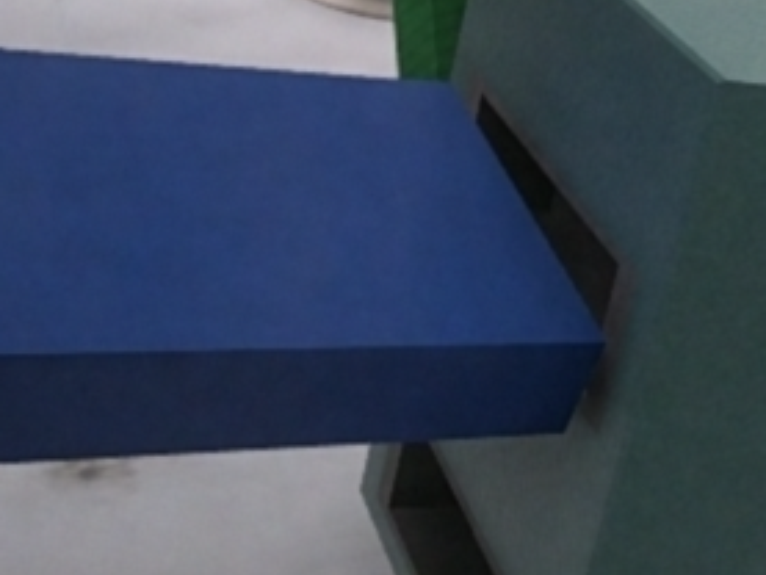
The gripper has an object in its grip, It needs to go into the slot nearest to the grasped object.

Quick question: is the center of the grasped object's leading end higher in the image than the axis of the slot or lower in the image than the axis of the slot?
lower
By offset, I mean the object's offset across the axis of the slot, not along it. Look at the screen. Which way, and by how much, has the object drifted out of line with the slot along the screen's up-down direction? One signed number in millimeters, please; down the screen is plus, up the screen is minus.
+2.0 mm
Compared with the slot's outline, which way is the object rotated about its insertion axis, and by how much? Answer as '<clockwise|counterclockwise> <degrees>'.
clockwise 13.2
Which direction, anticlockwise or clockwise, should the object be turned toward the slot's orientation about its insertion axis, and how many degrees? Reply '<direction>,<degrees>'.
anticlockwise,13.2
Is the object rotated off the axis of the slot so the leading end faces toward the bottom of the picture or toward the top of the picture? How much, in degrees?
2.0° up
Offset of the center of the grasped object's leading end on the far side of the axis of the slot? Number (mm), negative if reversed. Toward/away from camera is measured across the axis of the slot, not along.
-6.1
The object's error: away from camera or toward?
Toward the camera.
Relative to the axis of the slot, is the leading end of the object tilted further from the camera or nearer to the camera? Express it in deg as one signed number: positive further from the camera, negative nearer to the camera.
8.0
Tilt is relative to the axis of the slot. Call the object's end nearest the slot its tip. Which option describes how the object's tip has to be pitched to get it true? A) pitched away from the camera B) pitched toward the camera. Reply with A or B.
B
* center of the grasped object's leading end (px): (505,246)
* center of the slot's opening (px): (528,231)
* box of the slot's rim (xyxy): [456, 92, 619, 399]
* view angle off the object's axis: 60.9°
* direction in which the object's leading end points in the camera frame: [0.81, 0.07, 0.58]
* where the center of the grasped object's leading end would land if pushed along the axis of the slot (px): (546,249)
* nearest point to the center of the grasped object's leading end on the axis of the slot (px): (488,229)
